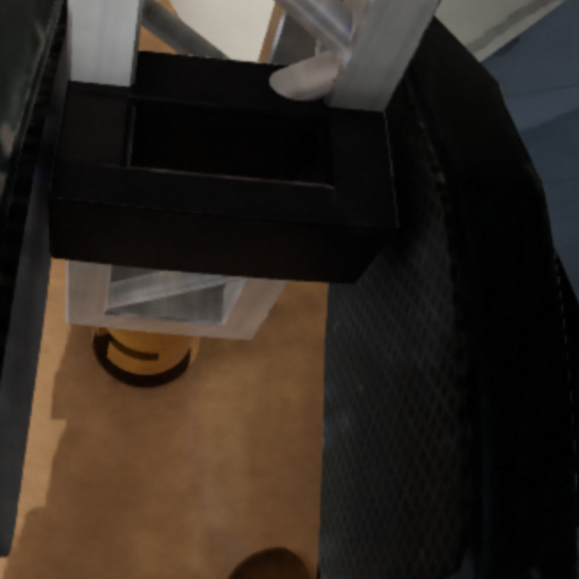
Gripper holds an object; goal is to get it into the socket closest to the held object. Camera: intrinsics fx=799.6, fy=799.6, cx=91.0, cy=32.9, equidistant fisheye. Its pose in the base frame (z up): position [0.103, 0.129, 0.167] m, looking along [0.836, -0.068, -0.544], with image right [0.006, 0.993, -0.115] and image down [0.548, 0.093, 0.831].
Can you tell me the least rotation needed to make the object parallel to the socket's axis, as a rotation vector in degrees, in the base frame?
[0, 8, 1]
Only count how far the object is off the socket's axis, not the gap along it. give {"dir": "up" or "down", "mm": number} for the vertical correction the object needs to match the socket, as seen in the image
{"dir": "up", "mm": 1.8}
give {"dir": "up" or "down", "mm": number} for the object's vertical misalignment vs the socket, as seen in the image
{"dir": "down", "mm": 1.8}
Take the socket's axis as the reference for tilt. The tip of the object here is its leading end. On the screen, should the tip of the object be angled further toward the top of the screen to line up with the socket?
Yes
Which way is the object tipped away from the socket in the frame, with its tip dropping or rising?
dropping
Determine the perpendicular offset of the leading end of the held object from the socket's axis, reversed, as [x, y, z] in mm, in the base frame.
[0.0, 0.7, -1.9]
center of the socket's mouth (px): x=145, y=335
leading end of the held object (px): x=144, y=330
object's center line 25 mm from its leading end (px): x=161, y=266
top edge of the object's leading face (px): x=143, y=287
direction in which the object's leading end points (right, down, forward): [-0.03, 0.65, 0.76]
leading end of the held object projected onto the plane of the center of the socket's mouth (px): x=140, y=345
